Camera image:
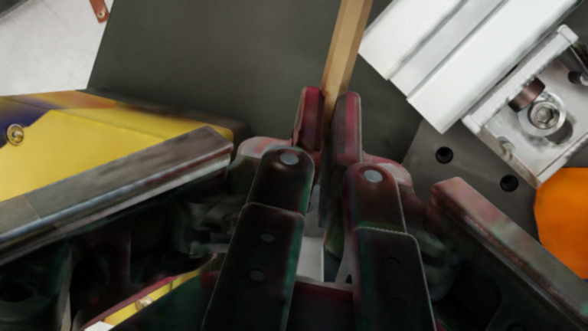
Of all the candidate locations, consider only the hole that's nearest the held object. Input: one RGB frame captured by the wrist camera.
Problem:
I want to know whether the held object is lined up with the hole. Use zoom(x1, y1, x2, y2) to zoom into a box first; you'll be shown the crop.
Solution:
zoom(260, 150, 360, 250)
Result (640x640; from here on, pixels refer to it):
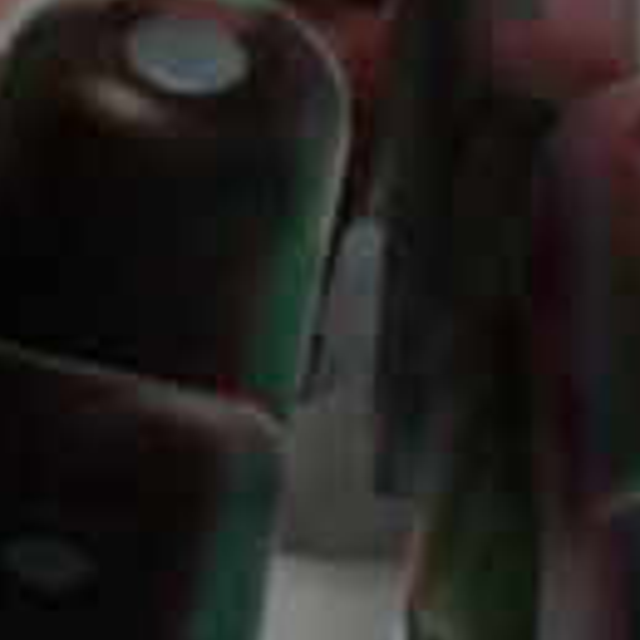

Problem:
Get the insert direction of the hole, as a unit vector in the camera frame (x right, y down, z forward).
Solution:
[-0.21, 0.86, 0.47]

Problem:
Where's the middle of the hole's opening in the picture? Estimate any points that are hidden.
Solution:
[267, 358]

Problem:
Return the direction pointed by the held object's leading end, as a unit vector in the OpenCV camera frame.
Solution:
[-0.17, 0.71, 0.69]

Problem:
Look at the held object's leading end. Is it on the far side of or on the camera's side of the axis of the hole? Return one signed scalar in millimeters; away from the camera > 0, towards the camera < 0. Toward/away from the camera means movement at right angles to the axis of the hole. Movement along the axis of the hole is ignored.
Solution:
8.6

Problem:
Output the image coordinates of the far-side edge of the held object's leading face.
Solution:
[322, 145]

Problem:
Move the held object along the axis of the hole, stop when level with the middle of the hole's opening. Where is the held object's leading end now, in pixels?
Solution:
[288, 271]

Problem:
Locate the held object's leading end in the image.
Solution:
[309, 191]

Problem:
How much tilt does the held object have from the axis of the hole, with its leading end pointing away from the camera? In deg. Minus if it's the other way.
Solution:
15.7

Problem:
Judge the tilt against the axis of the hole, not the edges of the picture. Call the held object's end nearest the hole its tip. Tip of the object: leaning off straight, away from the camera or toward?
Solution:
Away

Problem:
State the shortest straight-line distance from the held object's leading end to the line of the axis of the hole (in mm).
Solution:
8.6
